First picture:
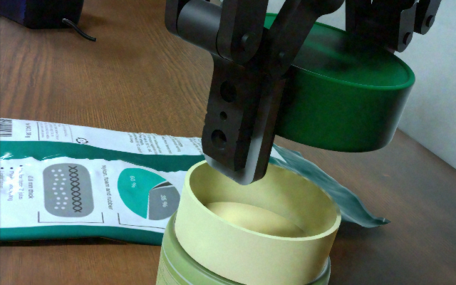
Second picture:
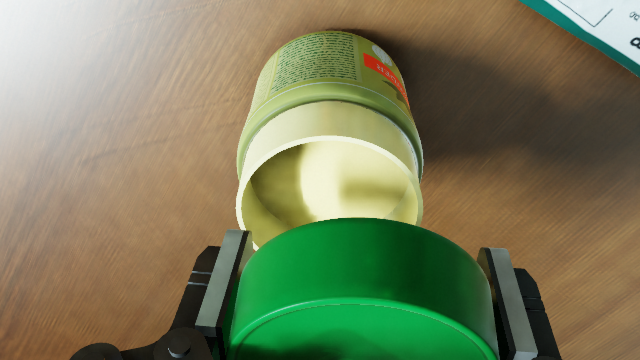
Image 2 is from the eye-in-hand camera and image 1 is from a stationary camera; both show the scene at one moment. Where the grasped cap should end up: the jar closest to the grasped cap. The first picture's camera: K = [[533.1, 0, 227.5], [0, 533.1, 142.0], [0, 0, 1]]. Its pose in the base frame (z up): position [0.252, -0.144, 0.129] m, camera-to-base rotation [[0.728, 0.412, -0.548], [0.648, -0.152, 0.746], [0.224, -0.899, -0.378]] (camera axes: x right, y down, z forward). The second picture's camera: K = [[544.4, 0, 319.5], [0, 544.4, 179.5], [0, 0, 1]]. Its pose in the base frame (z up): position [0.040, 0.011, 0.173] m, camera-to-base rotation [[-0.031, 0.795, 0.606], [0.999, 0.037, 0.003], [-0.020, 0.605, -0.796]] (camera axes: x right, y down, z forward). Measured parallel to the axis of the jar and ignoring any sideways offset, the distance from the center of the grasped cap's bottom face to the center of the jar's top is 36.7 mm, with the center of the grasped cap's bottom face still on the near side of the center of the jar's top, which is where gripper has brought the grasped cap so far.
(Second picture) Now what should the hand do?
Swing the grasped cap's tail end 4° right and 5° towards the camera, pivoting on its leading end. Move the grasped cap 9.3 mm left and 0.9 mm towards the camera. Then push it straight on.
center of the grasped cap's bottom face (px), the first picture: (303, 102)
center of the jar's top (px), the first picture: (263, 193)
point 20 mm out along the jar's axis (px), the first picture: (276, 147)
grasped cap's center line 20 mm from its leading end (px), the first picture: (321, 53)
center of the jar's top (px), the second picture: (329, 214)
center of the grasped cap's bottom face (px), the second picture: (362, 303)
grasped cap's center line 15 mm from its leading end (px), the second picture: (360, 352)
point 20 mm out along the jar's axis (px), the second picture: (328, 258)
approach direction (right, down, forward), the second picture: [0.02, -0.61, 0.80]
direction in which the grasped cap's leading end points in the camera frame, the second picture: [0.08, -0.67, 0.74]
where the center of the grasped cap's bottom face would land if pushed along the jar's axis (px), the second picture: (357, 215)
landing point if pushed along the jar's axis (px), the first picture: (277, 188)
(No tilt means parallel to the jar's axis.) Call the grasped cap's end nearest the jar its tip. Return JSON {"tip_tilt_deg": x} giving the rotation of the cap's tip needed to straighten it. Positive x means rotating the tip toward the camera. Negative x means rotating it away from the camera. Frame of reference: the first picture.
{"tip_tilt_deg": 5}
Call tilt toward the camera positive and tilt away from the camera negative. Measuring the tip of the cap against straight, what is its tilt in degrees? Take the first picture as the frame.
-5°
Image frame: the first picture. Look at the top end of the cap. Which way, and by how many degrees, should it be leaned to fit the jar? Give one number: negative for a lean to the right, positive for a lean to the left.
+3°
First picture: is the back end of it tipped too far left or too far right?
right
